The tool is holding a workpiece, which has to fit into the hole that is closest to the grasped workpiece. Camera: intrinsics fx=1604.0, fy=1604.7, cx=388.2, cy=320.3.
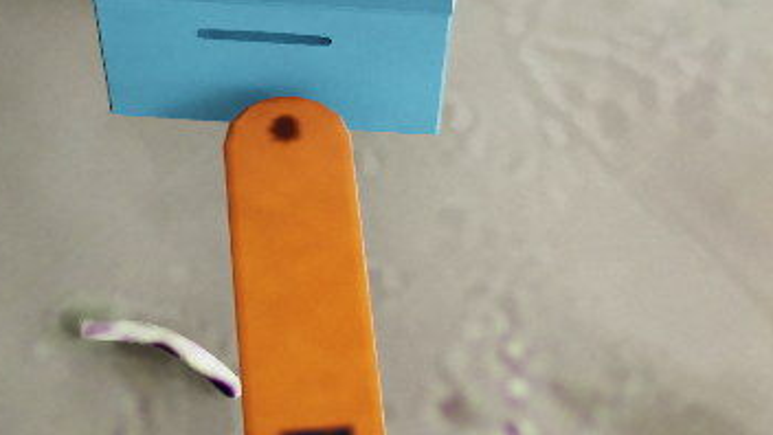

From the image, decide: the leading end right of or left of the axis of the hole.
right
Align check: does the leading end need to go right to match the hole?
no
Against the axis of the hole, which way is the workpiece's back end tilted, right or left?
right
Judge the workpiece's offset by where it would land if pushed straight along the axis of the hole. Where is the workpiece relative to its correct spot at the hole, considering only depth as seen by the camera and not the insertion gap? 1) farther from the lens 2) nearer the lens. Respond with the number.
1
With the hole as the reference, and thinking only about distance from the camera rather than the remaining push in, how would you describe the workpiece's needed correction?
Closer to the camera
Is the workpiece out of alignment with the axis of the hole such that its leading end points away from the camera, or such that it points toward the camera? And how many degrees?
toward, 3 degrees
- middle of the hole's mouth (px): [262, 37]
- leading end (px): [282, 97]
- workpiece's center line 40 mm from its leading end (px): [312, 408]
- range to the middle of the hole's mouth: 18.4 cm
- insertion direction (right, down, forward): [0.05, -0.85, 0.53]
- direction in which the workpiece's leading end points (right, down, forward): [-0.11, -0.88, 0.46]
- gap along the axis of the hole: 1 mm
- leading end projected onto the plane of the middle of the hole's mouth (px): [283, 88]
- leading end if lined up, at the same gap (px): [261, 46]
